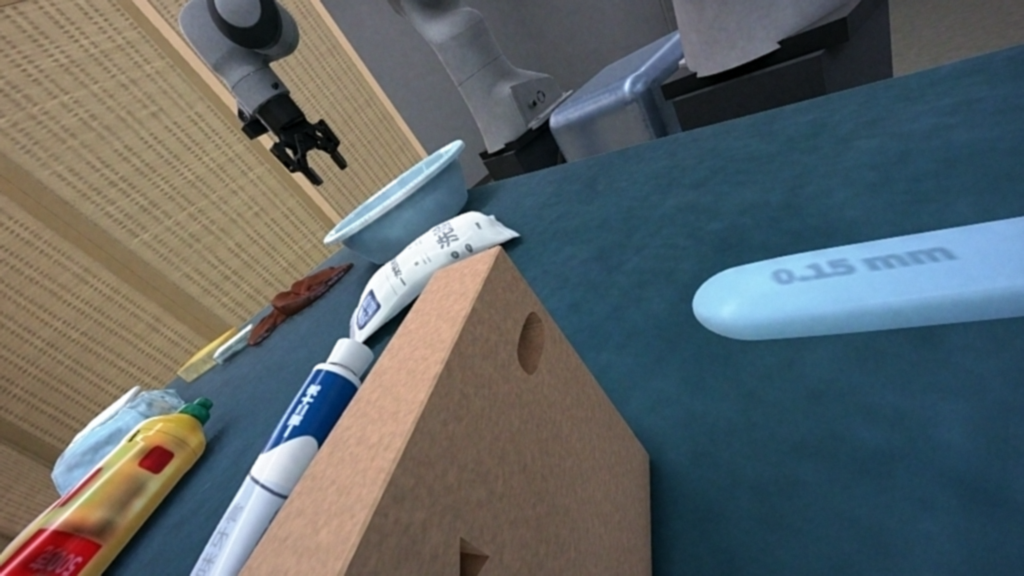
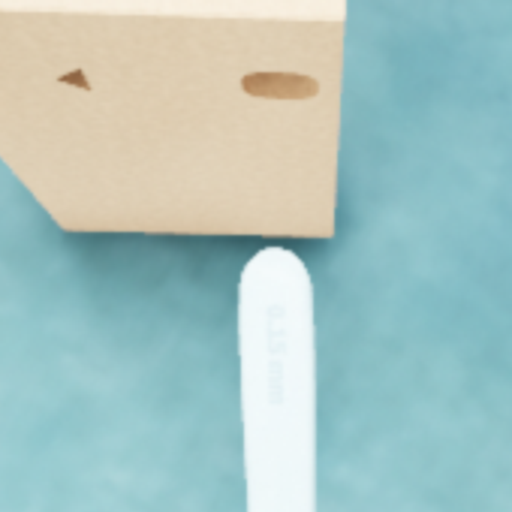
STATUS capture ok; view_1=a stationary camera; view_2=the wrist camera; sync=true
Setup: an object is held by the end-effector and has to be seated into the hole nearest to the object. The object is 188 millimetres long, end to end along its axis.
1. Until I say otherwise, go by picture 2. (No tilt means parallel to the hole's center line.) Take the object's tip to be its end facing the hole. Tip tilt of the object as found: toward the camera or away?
As found, the tip is tilted 10° toward the camera.
